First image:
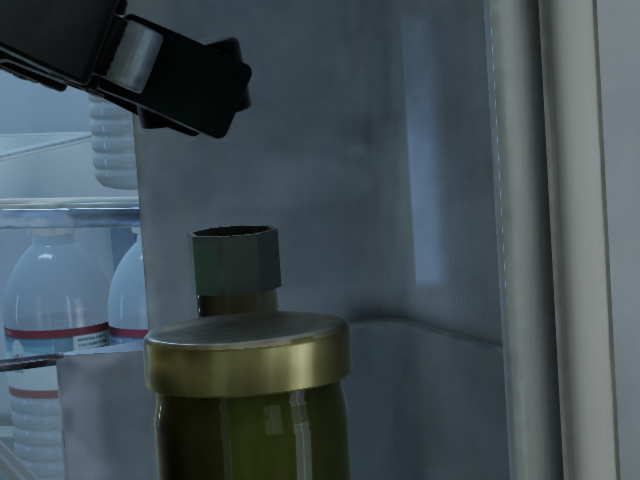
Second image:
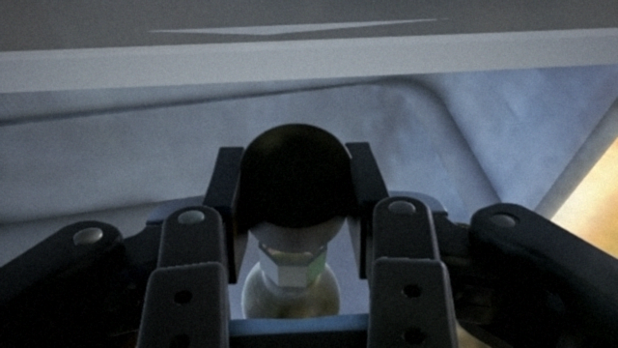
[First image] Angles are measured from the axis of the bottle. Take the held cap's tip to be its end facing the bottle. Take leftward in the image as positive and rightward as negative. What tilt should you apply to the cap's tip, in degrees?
7°
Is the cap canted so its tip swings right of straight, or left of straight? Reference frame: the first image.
Right
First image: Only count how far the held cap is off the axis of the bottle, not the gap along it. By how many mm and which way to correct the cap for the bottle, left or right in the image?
7.7 mm right
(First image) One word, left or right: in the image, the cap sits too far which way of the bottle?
left
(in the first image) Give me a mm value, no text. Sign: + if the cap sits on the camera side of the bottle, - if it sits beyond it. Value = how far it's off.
1.7
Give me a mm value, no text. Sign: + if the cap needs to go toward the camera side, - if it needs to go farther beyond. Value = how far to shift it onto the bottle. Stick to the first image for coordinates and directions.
-1.7
